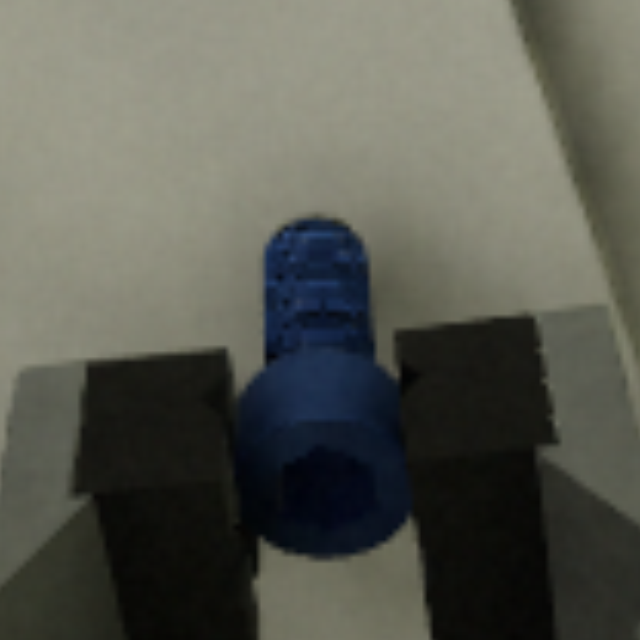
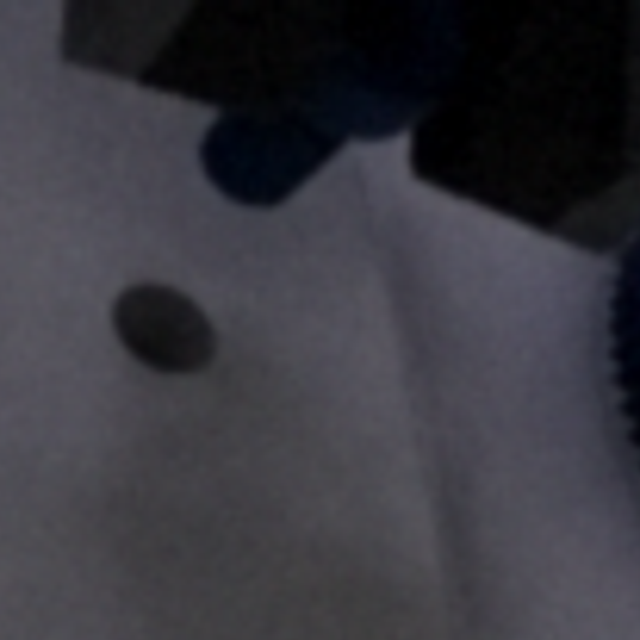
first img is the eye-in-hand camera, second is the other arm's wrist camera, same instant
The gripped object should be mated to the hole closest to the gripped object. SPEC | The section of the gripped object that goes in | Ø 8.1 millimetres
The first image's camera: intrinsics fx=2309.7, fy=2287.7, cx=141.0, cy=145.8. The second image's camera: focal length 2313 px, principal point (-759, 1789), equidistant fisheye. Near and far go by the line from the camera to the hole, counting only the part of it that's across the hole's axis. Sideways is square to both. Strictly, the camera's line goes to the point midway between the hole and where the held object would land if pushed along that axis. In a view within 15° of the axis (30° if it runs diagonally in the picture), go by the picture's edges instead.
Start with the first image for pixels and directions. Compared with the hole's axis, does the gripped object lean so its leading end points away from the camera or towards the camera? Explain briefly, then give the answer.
If it were straight, the gripped object would be seen about 21° from end-on
It's seen about 34° from end-on
Its back end leans 34 - 21 = 13° away from the camera, so its leading end points towards the camera
Answer: towards

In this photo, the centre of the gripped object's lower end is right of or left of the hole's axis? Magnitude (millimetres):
0.0 mm

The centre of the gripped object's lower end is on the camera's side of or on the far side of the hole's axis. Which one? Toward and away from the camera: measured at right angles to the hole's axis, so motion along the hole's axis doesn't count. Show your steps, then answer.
The first image: leading end at (315, 258), hole at (316, 266)
The second image: leading end at (249, 162), hole at (165, 328)
Let g be the gap along the axis, d the offset away from the first image's camera, and s the offset to the right in the first image
s ≈ 0.0 mm
In the first image it looks -0.6 mm out along the axis: 0.36 g + 0.93 d = -0.6
In the second image it looks 15.7 mm out along the axis: 0.64 g - 0.73 d + 0.23 s = 15.7
Solving: g = 16.5 mm, d = -7.0 mm
Answer: camera's side

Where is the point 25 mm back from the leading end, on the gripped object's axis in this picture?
(324, 462)

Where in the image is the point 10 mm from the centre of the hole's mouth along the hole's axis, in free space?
(317, 309)

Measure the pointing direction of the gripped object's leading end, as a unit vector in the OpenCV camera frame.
[0.04, -0.52, 0.85]

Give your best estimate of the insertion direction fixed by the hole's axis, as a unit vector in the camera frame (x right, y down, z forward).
[0.06, -0.31, 0.95]

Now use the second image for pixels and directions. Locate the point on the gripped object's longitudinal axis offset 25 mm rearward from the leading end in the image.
(368, 38)

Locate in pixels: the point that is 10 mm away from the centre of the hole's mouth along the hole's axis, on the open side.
(208, 267)

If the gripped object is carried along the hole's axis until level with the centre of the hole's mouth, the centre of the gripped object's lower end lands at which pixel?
(176, 267)

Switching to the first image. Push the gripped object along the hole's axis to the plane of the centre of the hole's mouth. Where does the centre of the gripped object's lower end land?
(313, 189)
